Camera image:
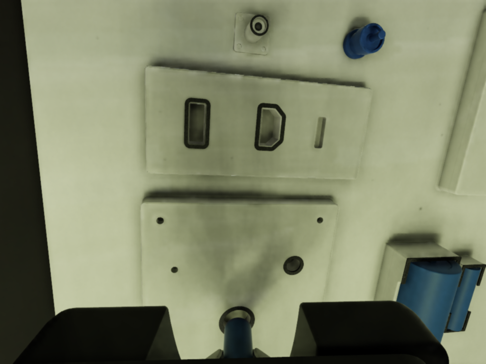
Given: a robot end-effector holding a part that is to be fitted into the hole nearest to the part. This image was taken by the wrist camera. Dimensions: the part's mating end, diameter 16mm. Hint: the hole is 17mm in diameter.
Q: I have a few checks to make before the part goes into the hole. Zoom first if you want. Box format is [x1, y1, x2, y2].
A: [180, 264, 280, 364]
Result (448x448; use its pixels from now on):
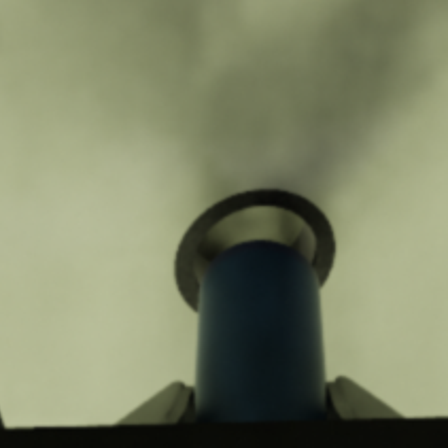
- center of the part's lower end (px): (259, 289)
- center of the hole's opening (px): (255, 259)
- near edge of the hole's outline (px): (244, 208)
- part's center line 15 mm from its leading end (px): (260, 379)
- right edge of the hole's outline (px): (316, 242)
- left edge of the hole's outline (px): (194, 276)
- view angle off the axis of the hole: 42.6°
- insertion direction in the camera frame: [-0.18, -0.25, 0.95]
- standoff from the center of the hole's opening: 5.0 mm
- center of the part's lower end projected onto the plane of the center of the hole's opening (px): (253, 262)
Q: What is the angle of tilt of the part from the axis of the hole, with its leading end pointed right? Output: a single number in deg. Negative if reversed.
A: 8.4
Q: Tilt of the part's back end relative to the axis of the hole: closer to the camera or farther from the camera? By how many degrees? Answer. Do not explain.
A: 4.7° closer
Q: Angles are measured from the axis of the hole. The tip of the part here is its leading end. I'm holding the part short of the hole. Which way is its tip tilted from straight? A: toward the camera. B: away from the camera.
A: B
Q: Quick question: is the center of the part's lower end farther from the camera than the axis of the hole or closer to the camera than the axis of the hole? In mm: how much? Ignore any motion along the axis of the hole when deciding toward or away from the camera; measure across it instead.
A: 0.3 mm farther
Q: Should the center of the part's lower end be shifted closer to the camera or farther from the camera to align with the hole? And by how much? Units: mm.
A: 0.3 mm closer
